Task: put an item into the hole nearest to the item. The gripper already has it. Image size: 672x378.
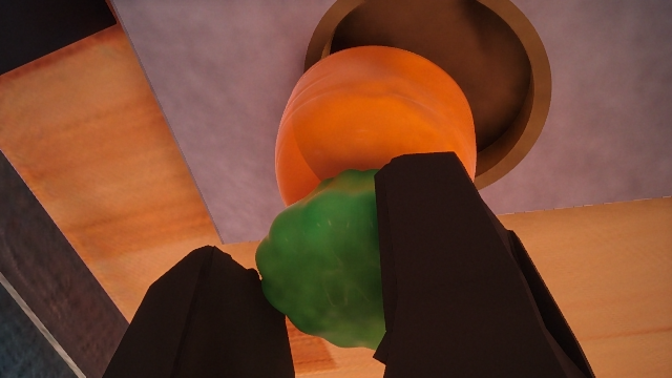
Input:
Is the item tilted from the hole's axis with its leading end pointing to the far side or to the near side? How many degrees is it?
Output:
3.8° to the near side
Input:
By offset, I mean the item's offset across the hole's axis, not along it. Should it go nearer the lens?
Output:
Yes
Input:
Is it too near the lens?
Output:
No
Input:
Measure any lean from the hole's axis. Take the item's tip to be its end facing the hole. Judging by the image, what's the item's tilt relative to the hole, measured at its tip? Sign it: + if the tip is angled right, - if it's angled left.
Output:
-5.1°
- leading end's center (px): [377, 131]
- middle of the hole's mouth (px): [419, 97]
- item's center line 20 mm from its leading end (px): [367, 193]
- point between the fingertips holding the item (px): [345, 244]
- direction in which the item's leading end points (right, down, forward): [0.13, -0.61, 0.78]
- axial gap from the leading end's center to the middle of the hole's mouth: 0.0033 m
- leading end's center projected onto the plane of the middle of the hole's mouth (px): [379, 124]
